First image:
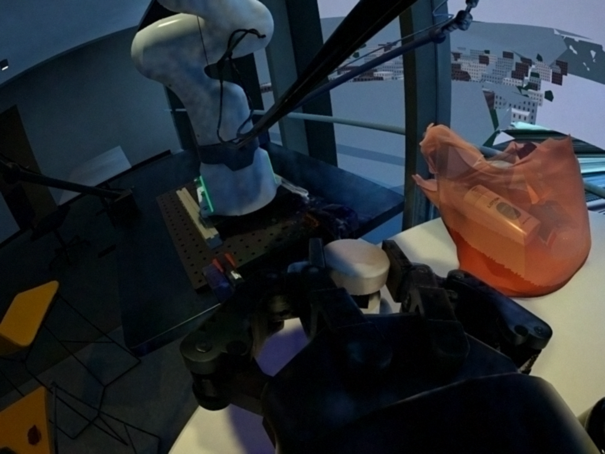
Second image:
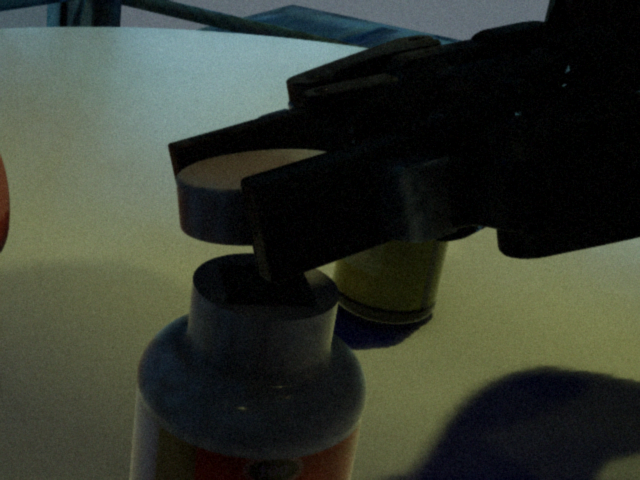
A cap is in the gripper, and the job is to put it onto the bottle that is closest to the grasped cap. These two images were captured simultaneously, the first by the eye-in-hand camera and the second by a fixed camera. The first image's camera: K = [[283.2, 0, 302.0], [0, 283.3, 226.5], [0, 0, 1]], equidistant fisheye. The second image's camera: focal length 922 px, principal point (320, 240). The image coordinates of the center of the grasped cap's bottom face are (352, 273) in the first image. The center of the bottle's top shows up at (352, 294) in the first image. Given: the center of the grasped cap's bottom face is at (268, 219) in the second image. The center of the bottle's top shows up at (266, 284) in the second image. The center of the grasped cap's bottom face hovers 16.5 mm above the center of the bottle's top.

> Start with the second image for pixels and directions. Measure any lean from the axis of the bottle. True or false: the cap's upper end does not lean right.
true

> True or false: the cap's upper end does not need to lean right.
false

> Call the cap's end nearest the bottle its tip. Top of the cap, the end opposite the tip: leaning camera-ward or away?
Away

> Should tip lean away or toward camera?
away
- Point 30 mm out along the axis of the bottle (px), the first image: (351, 258)
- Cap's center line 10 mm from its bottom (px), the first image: (355, 259)
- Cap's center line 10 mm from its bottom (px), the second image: (264, 176)
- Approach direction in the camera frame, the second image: [-0.15, 0.91, 0.39]
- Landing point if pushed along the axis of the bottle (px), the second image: (259, 283)
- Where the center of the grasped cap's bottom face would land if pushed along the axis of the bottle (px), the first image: (353, 292)
